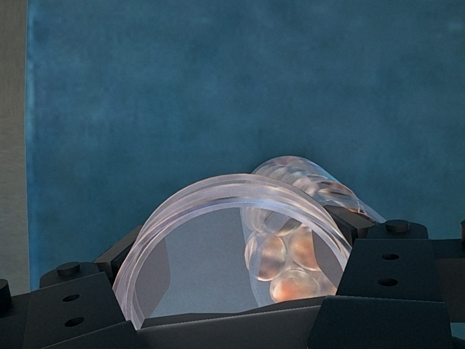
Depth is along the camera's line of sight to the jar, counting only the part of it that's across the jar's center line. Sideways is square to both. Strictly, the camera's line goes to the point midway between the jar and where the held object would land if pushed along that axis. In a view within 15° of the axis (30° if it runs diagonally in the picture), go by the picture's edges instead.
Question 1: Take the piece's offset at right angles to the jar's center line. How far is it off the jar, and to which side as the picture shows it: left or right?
23.4 mm to the left

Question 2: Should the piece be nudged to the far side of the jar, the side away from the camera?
Yes

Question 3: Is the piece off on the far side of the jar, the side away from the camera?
No

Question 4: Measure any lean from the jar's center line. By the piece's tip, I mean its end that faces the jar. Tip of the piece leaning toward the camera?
Yes

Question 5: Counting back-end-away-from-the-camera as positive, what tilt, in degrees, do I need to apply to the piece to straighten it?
-6 degrees

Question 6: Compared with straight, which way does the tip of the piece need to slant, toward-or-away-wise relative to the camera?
Away from the camera
